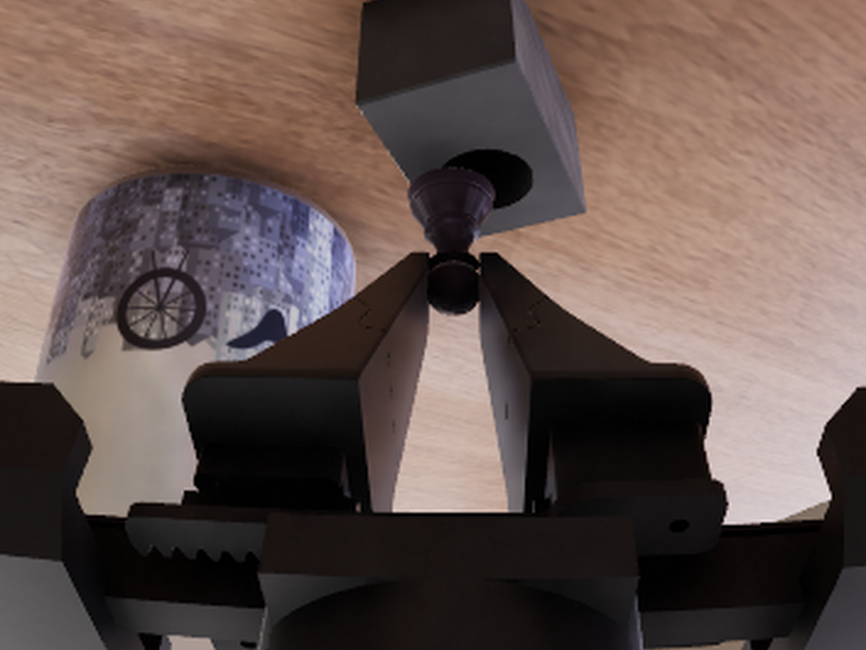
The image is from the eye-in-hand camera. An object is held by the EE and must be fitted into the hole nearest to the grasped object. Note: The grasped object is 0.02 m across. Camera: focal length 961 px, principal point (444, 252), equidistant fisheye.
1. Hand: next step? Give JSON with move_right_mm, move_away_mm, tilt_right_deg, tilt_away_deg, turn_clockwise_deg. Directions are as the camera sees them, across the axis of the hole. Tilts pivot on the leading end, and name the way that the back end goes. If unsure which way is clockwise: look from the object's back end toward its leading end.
{"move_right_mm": 8.1, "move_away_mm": 4.4, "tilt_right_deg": -1, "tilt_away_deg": 0, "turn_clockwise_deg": 0}
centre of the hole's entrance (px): (485, 180)
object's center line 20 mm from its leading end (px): (452, 266)
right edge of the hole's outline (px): (533, 179)
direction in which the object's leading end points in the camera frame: [-0.02, -0.82, 0.57]
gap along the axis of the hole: 7.1 mm
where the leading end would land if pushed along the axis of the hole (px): (450, 170)
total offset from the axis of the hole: 9.2 mm
